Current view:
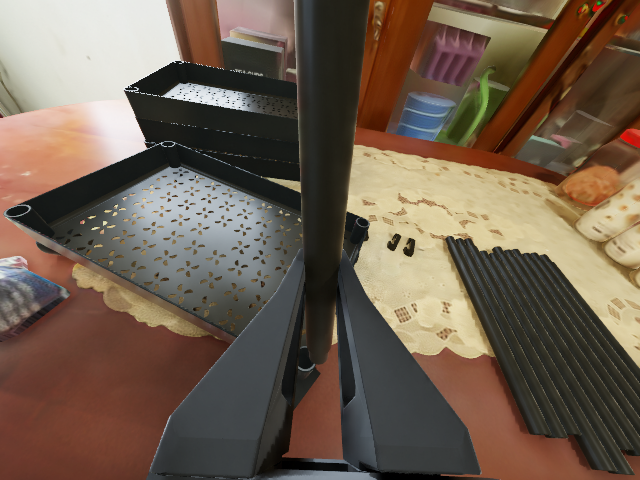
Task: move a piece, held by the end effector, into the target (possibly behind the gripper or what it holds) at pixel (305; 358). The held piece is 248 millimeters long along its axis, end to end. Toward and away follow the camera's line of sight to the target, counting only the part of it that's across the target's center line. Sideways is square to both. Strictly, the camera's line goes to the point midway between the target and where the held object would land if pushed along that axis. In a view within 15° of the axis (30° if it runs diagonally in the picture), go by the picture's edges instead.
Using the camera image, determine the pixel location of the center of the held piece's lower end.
[318, 354]
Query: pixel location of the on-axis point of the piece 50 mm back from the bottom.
[320, 314]
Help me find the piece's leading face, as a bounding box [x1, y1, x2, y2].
[309, 345, 328, 365]
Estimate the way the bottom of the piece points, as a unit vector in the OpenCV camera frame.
[-0.02, 0.78, 0.63]
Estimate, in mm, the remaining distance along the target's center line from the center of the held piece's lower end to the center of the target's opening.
Can't tell exactly at this size: about 3 to 23 mm. A closer look would settle it.
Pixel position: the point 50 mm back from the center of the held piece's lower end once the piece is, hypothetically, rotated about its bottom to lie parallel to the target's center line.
[333, 328]
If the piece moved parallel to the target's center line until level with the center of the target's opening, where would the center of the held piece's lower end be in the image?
[315, 359]
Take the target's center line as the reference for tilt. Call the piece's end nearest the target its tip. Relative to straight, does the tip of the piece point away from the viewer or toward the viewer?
toward
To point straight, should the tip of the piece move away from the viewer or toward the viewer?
away
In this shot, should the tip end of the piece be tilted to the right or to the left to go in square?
It should be tilted to the left.
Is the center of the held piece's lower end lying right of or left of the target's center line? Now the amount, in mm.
right, 7 mm
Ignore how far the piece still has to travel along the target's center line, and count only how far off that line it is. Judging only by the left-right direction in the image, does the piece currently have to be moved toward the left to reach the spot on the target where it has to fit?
Yes
